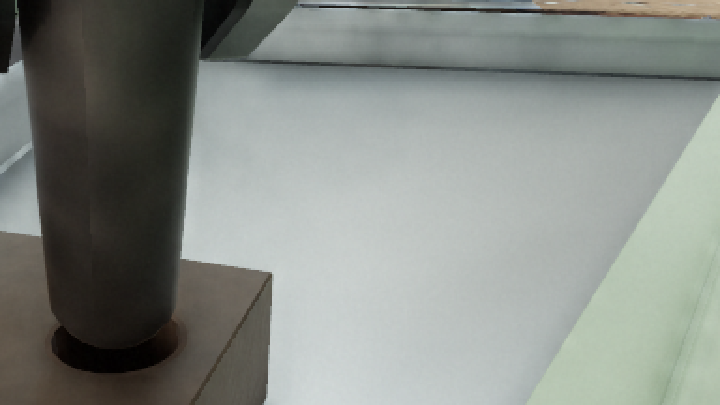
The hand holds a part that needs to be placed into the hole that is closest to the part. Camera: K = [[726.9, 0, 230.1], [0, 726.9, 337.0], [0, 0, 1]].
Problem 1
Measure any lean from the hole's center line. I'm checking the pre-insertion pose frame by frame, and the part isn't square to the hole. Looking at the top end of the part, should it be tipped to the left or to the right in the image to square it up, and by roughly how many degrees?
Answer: To the left, about 3°
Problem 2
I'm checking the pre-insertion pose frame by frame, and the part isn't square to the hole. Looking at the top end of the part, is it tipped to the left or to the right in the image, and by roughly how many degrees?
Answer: To the right, about 3°
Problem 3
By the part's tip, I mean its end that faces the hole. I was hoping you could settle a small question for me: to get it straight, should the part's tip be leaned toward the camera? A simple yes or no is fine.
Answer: Yes
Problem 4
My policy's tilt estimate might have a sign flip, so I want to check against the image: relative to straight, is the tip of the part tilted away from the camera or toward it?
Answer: The tip is tilted away from the camera.
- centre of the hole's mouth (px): (117, 337)
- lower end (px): (114, 310)
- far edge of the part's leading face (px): (111, 271)
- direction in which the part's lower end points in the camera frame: [-0.11, 0.67, 0.73]
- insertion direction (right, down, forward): [-0.01, 0.85, 0.53]
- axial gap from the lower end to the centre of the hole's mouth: 4.6 mm
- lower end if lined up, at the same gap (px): (114, 310)
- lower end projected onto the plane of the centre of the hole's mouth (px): (116, 337)
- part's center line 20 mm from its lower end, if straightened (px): (102, 175)
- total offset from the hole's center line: 0.1 mm
